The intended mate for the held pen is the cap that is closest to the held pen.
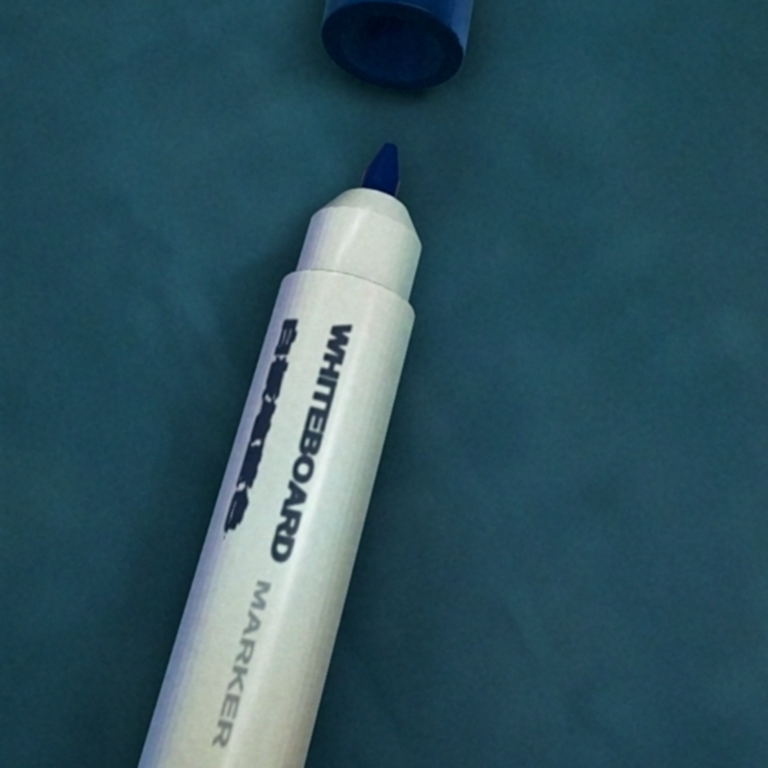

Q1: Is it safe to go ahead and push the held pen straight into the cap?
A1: Not yet. Swing the held pen's rear end 4 degrees right and 3 degrees away from the camera, pivoting on its leading end. Move the held pen 6.9 mm away from the camera. Then slide it straight in.
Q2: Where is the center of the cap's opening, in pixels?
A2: (391, 50)
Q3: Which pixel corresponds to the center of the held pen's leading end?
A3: (390, 147)
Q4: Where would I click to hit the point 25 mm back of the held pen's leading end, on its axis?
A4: (337, 339)
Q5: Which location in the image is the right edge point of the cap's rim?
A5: (442, 60)
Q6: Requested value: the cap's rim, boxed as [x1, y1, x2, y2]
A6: [340, 16, 443, 80]
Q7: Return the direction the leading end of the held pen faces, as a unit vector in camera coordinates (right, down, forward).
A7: [0.24, -0.93, 0.27]
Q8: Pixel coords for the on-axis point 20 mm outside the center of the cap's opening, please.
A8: (366, 189)
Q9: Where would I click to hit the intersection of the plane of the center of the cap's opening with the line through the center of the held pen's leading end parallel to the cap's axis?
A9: (412, 21)
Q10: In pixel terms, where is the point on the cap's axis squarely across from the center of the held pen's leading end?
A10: (369, 170)
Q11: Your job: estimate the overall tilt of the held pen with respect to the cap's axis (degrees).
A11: 6
